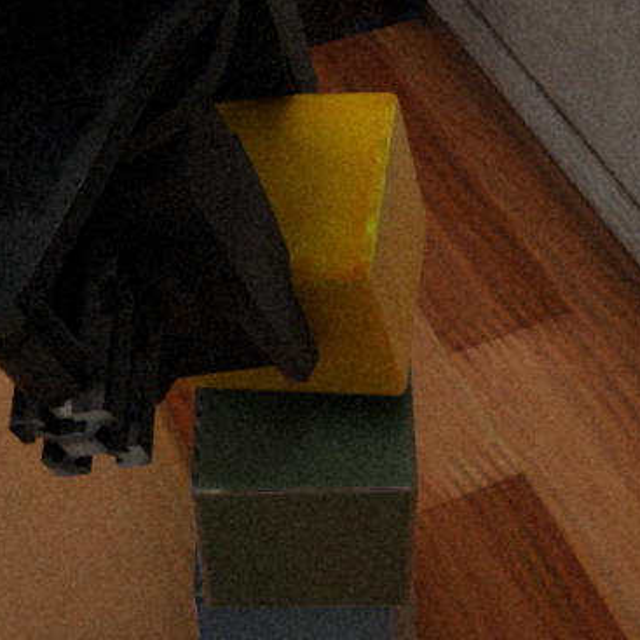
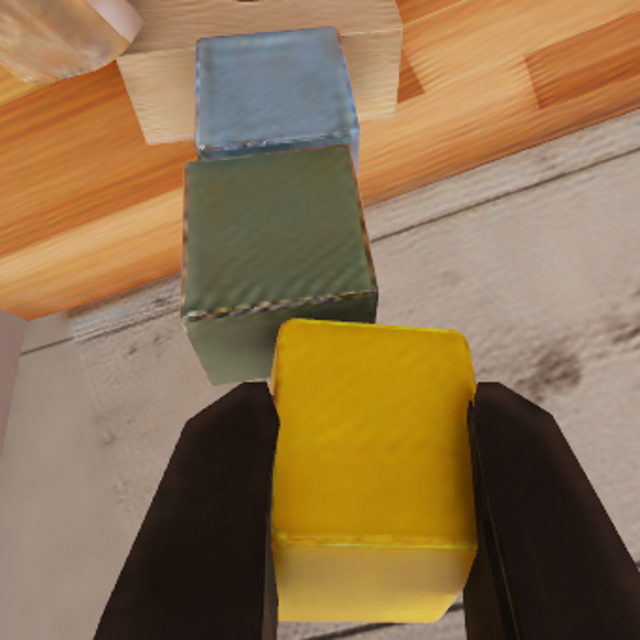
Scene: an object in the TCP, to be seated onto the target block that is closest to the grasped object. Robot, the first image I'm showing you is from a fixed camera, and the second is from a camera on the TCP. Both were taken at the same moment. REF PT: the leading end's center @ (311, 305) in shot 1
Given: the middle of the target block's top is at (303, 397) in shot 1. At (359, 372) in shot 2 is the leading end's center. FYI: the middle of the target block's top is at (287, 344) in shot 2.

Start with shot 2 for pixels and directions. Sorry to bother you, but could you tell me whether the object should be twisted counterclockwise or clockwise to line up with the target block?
Counterclockwise

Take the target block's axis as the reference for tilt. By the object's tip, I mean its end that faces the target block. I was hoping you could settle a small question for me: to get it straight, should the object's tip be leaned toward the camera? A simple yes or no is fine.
Yes

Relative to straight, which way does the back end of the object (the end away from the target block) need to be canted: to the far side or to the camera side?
Far side

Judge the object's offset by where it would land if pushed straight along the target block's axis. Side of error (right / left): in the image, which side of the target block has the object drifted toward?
Right

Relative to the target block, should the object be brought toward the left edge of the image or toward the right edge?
It should be brought toward the left edge.

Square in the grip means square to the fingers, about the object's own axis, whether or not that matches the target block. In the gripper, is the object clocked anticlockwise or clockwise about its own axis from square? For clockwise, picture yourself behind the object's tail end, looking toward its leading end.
Clockwise

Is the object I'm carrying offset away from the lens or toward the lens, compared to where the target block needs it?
It's offset away from the lens.

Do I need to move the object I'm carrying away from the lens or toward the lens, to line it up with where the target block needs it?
I need to move it toward the lens.

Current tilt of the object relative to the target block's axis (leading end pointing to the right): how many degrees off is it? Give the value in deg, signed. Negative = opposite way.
7

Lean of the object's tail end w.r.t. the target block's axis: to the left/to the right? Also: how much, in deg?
7 deg left
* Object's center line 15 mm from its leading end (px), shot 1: (288, 243)
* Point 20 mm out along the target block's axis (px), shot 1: (299, 301)
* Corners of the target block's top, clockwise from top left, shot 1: (198, 312), (408, 310), (420, 491), (187, 493)
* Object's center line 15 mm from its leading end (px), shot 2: (362, 470)
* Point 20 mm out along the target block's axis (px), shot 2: (298, 480)
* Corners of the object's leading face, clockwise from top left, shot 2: (281, 314), (466, 327), (422, 421), (264, 413)
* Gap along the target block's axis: 5.9 mm
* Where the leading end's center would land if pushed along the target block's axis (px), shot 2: (353, 337)
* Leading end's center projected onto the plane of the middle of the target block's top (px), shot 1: (312, 332)

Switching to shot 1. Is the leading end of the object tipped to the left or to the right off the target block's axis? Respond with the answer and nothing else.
Right

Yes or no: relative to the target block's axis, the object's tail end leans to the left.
Yes
